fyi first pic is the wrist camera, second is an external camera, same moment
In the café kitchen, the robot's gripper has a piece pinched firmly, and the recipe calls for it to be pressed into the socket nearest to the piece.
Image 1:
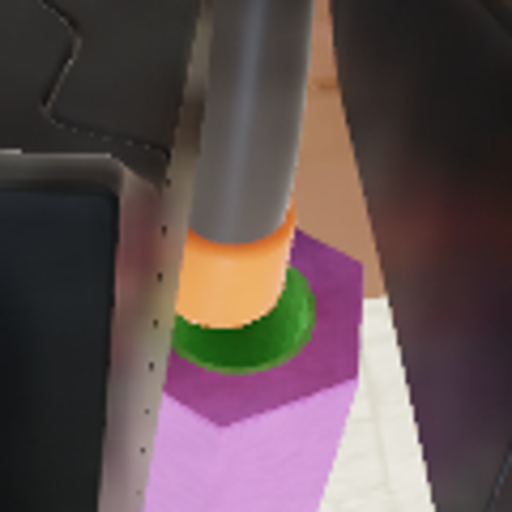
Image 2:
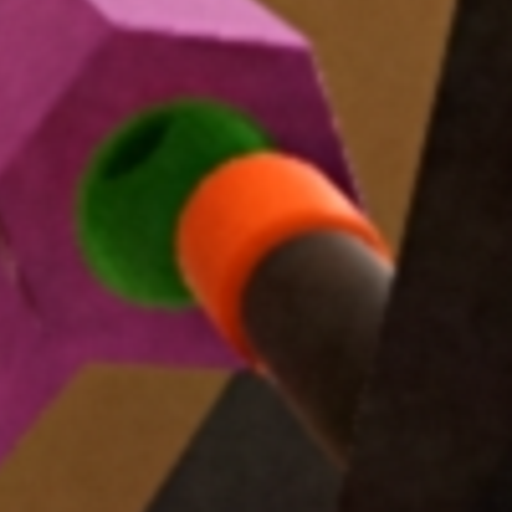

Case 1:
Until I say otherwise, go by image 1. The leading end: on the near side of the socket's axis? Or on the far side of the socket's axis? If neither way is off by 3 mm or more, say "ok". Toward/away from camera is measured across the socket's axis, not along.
ok
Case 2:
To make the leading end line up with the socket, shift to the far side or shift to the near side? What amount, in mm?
far side, 2.2 mm
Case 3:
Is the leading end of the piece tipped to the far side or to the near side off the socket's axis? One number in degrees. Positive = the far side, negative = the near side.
-2
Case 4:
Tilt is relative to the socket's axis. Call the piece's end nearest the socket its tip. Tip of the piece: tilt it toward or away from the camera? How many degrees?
Away, 2°
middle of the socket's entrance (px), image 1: (236, 309)
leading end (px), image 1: (219, 285)
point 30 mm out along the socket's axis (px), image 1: (267, 110)
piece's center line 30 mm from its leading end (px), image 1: (251, 64)
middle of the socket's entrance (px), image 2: (183, 205)
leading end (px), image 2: (254, 229)
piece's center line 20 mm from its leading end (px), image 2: (354, 351)
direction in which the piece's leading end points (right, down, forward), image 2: [-0.22, -0.40, 0.89]
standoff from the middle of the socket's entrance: 6.8 mm
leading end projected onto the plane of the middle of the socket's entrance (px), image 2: (223, 196)
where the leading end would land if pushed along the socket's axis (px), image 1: (213, 324)
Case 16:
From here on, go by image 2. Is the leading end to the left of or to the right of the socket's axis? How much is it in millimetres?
right, 2.9 mm
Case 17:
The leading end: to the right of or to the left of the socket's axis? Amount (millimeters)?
right, 2.9 mm
